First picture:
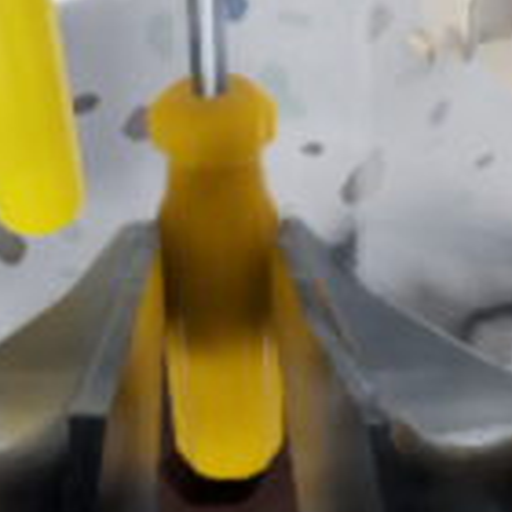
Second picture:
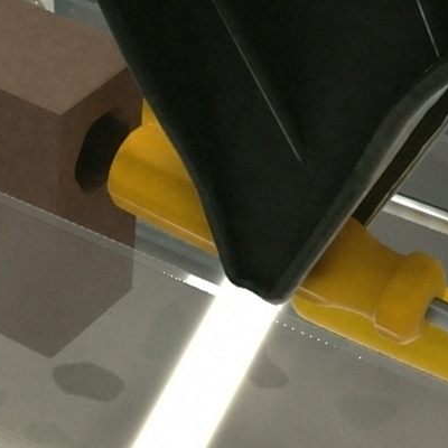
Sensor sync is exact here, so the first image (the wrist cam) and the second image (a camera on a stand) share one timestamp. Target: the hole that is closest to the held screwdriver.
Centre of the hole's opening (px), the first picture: [215, 466]
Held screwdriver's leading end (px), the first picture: [229, 447]
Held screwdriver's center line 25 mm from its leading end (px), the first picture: [223, 338]
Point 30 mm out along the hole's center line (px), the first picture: [206, 348]
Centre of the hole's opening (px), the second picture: [102, 150]
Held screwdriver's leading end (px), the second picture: [128, 161]
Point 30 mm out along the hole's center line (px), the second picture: [227, 205]
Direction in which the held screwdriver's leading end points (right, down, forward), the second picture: [-0.82, -0.40, 0.41]
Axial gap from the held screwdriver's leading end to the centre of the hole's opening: 8 mm
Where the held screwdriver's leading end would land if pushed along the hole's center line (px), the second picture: [94, 146]
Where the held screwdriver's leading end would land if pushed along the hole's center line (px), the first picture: [231, 476]
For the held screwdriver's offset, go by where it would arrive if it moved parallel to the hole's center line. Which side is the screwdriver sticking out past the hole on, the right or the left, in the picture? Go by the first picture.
right
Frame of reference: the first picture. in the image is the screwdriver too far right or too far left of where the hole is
too far right
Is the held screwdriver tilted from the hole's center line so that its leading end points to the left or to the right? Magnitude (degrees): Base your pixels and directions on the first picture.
0.3° left
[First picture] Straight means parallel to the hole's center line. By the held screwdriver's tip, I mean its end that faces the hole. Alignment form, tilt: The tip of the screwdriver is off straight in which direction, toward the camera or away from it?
The tip is off straight by 2.8° toward the camera.
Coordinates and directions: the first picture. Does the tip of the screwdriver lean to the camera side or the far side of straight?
It leans to the camera side, by 2.8°.
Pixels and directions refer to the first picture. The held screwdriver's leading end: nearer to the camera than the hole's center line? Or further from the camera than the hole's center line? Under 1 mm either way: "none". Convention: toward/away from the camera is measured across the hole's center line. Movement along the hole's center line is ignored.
Nearer
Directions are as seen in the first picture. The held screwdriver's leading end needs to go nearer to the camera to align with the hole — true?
No
